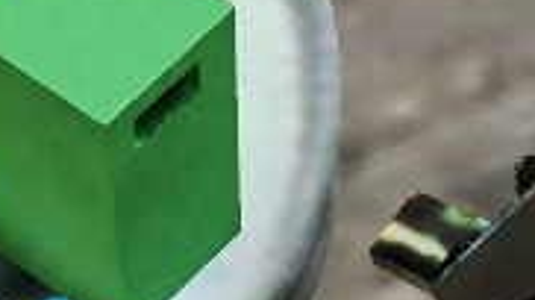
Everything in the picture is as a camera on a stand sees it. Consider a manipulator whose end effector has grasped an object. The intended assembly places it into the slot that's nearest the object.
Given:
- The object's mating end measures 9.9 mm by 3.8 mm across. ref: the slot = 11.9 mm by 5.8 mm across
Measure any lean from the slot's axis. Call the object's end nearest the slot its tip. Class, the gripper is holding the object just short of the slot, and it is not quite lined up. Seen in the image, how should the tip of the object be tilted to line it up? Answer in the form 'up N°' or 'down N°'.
up 6°
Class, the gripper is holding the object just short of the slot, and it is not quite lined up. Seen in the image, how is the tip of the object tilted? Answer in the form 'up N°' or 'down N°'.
down 6°
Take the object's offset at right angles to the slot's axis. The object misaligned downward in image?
No
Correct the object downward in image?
Yes
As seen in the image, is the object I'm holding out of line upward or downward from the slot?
upward
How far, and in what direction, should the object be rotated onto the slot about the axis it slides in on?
8 degrees clockwise
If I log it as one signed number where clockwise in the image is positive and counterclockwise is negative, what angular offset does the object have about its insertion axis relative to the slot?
-8°
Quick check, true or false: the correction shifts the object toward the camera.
True
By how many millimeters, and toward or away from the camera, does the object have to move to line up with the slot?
5 mm toward the camera.
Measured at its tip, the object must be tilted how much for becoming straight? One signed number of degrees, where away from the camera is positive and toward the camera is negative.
-7°
